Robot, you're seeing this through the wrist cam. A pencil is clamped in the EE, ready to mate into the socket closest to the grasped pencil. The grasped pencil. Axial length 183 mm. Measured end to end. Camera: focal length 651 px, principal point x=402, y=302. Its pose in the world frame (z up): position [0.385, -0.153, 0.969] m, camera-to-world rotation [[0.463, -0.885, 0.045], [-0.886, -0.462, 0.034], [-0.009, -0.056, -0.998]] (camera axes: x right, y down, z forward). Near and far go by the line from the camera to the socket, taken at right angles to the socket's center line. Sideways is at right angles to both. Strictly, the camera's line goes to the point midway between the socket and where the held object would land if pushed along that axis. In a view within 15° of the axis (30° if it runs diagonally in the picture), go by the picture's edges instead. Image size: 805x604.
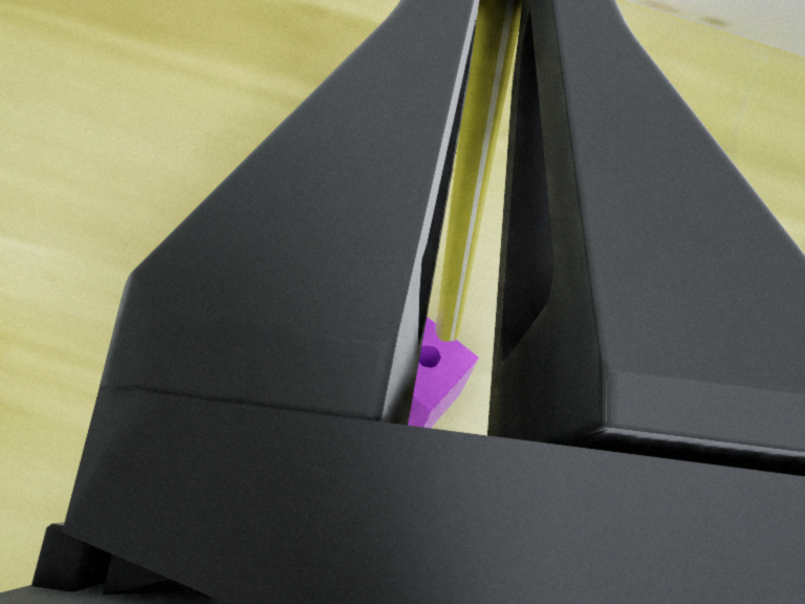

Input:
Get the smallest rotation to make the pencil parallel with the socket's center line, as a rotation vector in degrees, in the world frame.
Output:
[5, 5, -3]
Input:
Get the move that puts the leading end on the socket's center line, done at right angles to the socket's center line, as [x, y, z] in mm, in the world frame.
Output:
[3.4, 3.2, -2.2]
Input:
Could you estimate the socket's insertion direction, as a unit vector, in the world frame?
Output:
[-0.49, -0.09, -0.87]
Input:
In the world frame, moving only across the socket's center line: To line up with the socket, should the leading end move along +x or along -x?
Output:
+x
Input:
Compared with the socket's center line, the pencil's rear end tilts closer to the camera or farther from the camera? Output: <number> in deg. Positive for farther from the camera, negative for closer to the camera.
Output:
-5
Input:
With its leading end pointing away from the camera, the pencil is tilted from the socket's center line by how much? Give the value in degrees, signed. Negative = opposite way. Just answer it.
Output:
5
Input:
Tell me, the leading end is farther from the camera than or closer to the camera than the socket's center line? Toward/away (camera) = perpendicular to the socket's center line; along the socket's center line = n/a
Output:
closer
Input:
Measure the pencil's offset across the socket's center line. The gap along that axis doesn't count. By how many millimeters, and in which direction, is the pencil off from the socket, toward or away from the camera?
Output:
4 mm toward the camera
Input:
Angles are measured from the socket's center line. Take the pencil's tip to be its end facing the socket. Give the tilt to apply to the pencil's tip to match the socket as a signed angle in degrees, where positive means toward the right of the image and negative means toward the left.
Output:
-6°
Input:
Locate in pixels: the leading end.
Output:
x=447, y=331
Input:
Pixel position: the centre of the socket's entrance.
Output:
x=428, y=356
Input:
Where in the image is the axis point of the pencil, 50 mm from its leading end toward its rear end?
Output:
x=462, y=238
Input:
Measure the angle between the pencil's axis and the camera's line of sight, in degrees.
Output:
27°
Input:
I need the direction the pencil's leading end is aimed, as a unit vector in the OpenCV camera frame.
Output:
[-0.01, 0.49, 0.87]
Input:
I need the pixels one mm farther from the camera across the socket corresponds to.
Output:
2.5
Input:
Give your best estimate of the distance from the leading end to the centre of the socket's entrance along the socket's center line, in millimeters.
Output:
27 mm
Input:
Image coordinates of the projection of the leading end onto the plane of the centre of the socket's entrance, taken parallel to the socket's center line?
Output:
x=432, y=369
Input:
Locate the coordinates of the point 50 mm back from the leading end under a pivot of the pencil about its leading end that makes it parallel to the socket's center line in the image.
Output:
x=487, y=232
